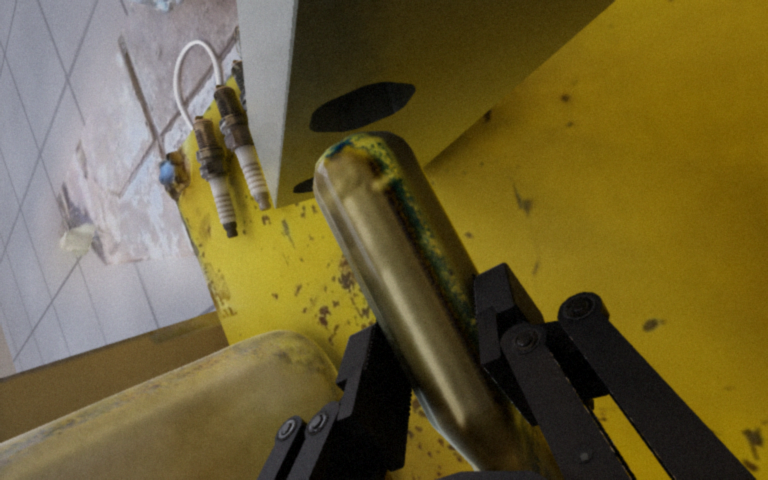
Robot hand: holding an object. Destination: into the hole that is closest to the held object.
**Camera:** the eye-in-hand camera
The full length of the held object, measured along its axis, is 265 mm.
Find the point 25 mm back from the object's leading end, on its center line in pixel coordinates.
[391, 230]
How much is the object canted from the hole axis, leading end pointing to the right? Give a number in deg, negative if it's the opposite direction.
-9
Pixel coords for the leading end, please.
[347, 146]
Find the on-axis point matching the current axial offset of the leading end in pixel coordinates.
[371, 137]
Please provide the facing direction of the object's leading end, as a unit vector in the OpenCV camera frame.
[-0.45, -0.88, 0.14]
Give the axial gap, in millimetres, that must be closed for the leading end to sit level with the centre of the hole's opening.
7.8 mm
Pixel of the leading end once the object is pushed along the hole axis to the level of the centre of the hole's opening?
[338, 118]
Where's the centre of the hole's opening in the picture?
[362, 109]
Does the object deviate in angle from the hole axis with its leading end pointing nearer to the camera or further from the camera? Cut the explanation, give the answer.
further
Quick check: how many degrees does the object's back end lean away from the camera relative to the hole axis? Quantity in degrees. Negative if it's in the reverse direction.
-5
